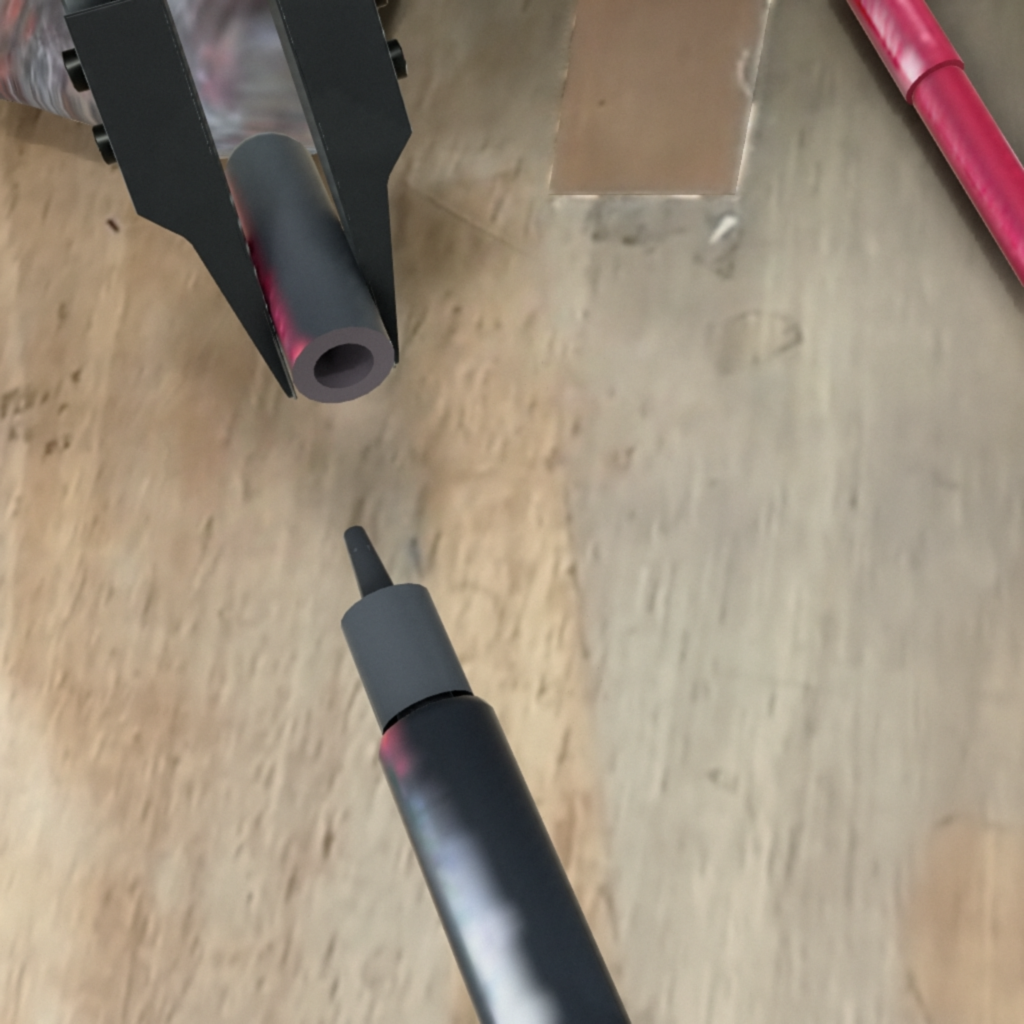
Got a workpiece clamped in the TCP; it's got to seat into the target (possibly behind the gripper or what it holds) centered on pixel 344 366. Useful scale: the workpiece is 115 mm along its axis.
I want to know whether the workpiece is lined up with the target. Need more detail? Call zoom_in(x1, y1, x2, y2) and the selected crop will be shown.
zoom_in(10, 210, 630, 830)
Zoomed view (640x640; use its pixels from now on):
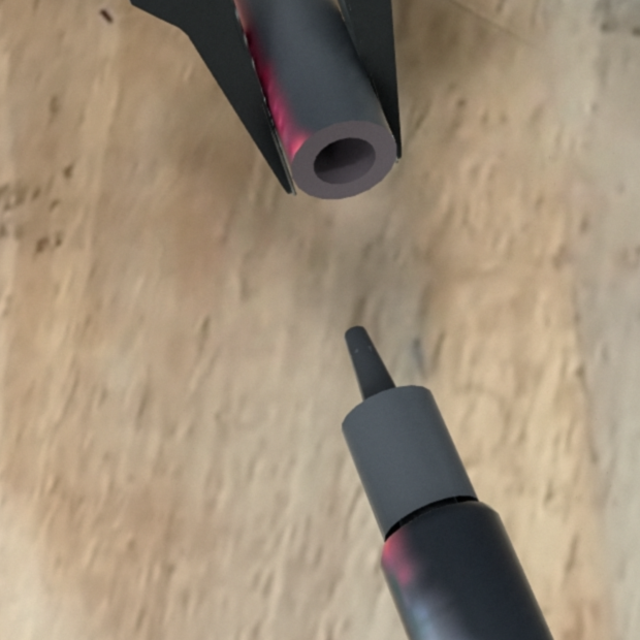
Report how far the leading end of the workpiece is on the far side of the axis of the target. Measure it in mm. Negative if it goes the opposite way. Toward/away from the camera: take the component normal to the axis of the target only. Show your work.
Leading end at x=354, y=331, target at x=344, y=161
Gap along the axis ≈ 29.7 mm
Pushed straight in, it lands at x=295, y=164
Its miss has a component of 12.7 px nearer to the camera
Scale that way ≈ 4.93 px/mm
Offset = 12.7 / 4.93 = 2.6 mm
So: -2.6
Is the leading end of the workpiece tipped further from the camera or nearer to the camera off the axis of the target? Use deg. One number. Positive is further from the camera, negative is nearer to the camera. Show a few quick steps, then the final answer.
Leading end at x=354, y=331
30 mm back along its center line: x=441, y=542
If it were straight, that would be at x=427, y=540
The difference has a component of 7.5 px further from the camera
At about 3.65 px/mm, that's 7.5 / 3.65 = 2.1 mm
Its back end leans asin(2.1 / 30) = 4° that way, so its leading end points nearer to the camera
So: -4
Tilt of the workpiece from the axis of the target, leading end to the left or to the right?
left
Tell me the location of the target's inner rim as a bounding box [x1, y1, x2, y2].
[313, 137, 375, 184]
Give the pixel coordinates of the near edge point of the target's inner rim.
x=337, y=139
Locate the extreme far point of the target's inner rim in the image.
x=351, y=181
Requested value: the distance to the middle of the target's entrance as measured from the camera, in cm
16.8 cm
